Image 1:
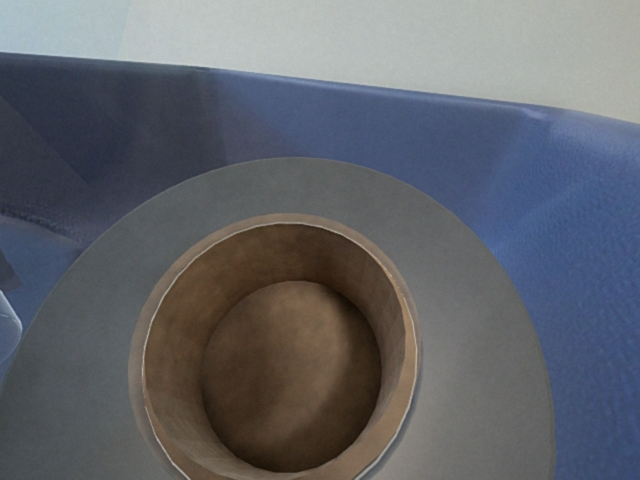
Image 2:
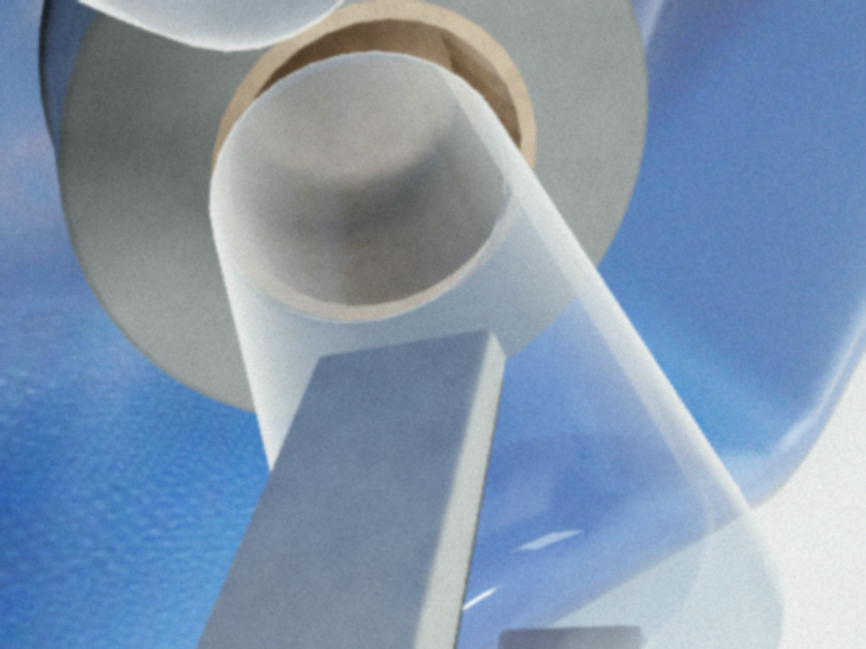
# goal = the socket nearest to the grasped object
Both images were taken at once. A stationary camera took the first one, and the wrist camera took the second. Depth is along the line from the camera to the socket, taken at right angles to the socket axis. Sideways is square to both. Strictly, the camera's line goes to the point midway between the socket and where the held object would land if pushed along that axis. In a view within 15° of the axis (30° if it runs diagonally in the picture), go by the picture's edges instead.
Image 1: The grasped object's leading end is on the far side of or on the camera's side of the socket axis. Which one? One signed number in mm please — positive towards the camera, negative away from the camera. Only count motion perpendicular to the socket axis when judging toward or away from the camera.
6.1
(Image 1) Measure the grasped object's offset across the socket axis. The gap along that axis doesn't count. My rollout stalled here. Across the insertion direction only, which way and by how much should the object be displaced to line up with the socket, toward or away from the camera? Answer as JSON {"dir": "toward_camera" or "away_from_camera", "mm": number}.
{"dir": "away_from_camera", "mm": 6.1}
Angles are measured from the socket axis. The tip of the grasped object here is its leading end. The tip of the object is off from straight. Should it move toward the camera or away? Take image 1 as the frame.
toward
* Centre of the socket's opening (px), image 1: (276, 320)
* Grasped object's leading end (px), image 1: (282, 335)
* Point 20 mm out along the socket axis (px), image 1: (263, 283)
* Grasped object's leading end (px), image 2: (364, 198)
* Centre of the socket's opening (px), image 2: (382, 173)
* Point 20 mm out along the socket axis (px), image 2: (414, 211)
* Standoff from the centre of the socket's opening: 5.0 mm
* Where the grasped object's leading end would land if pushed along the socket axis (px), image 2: (357, 188)
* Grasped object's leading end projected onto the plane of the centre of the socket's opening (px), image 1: (285, 342)
